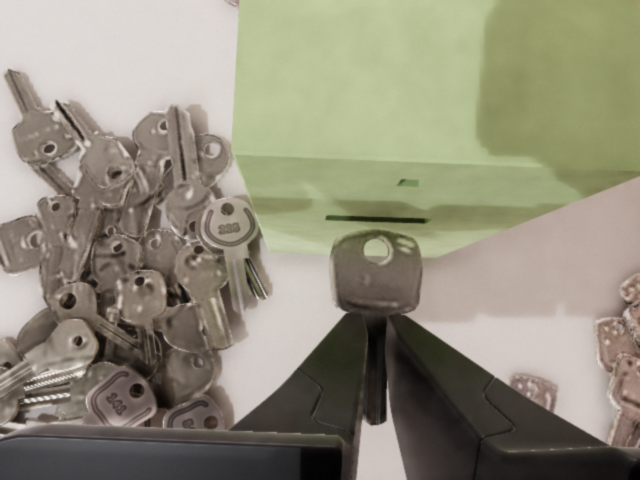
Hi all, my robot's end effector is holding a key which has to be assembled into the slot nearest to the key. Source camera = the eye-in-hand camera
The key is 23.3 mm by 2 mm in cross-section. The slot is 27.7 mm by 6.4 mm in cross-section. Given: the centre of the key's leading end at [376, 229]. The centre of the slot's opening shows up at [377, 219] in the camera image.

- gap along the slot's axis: 3.6 mm
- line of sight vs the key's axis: 77°
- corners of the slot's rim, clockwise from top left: [326, 215], [433, 218], [425, 223], [324, 220]
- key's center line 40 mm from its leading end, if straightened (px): [376, 394]
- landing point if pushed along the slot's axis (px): [376, 215]
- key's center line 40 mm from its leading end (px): [374, 394]

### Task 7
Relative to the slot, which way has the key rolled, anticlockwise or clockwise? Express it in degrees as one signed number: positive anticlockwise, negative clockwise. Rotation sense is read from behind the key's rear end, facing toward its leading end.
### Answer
1

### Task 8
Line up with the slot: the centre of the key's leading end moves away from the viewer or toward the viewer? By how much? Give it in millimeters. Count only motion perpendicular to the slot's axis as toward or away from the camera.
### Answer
away, 4.4 mm
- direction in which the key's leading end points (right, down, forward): [0.04, -0.98, 0.19]
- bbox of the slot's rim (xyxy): [324, 215, 433, 223]

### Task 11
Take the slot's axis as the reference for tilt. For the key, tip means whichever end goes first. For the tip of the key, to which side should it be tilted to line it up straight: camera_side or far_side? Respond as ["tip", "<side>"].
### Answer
["tip", "camera_side"]

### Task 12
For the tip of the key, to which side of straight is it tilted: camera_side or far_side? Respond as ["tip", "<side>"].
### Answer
["tip", "far_side"]

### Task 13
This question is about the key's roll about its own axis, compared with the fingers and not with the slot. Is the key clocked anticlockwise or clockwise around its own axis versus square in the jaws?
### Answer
clockwise
